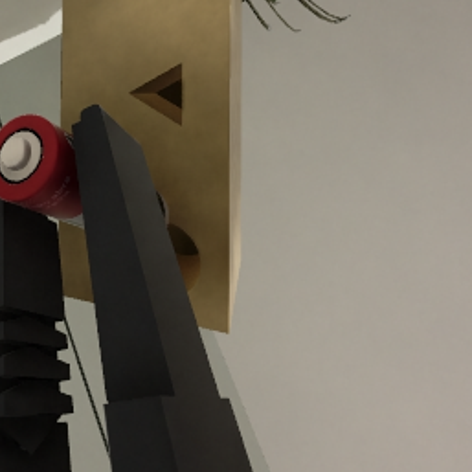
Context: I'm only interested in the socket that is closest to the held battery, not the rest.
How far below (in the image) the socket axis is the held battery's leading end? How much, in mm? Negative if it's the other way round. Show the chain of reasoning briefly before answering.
Leading end at [141, 216], socket at [162, 258]
Gap along the axis ≈ 5.3 mm
Pushed straight in, it lands at [147, 210]
Its miss has a component of 46.1 px up in the image
Scale that way ≈ 4.15 px/mm
Offset = 46.1 / 4.15 = 11.1 mm
=> -11.1

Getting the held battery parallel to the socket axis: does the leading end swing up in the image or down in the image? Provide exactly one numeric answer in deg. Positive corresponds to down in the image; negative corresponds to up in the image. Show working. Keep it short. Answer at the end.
Leading end at [141, 216]
50 mm back along its center line: [14, 152]
If it were straight, that would be at [45, 310]
The difference has a component of 140.8 px up in the image
At about 7.08 px/mm, that's 140.8 / 7.08 = 19.9 mm
Its rear end leans asin(19.9 / 50) = 23° that way, so its leading end points down in the image
=> -23

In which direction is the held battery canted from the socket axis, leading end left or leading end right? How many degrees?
right, 9 degrees

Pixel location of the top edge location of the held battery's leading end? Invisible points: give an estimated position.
[146, 186]

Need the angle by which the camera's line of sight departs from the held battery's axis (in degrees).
25 degrees

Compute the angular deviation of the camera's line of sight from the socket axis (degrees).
23 degrees

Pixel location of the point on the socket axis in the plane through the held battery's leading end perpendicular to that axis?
[157, 266]
